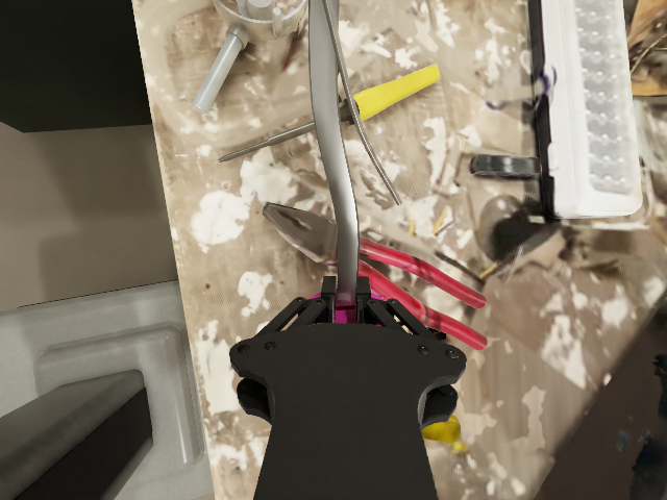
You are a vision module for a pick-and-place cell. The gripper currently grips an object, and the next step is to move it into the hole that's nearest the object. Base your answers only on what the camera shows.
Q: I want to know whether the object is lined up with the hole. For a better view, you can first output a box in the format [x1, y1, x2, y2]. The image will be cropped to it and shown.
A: [290, 230, 400, 340]
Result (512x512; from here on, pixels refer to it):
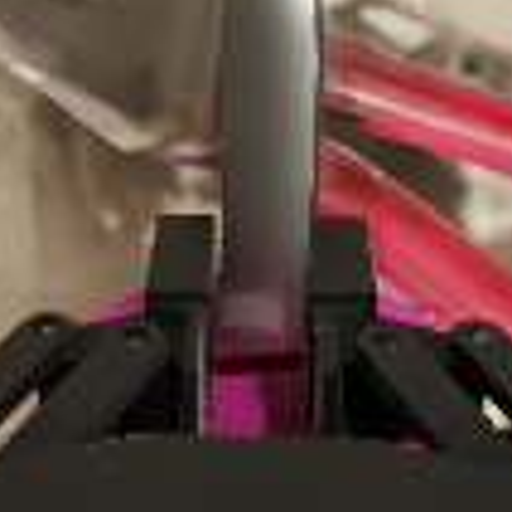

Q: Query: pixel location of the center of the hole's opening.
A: (262, 363)

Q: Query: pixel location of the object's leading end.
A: (263, 342)

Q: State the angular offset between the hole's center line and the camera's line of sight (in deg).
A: 58.8°

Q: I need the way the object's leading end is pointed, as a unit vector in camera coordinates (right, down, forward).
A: [0.07, 0.89, 0.44]

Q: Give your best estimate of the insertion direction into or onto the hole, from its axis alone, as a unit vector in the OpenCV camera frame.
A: [0.01, 0.94, 0.33]

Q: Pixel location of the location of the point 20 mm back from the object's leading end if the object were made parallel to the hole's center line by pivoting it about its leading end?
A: (264, 203)

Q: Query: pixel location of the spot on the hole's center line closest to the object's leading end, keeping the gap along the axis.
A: (262, 327)

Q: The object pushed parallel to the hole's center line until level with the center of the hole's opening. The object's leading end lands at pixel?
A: (262, 378)

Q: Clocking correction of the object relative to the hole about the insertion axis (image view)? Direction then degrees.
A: CCW 14.2 deg

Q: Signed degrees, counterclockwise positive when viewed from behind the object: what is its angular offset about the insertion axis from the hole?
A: -14.2

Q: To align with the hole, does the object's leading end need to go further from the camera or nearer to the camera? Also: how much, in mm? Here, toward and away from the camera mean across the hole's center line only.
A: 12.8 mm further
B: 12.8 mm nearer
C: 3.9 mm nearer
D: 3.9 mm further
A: D

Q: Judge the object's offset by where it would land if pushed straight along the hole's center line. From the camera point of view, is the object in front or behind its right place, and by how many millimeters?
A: In front, 3.9 mm

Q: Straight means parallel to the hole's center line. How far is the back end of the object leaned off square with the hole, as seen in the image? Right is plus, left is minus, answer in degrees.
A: -3.3°

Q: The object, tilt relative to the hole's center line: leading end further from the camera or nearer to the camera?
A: further
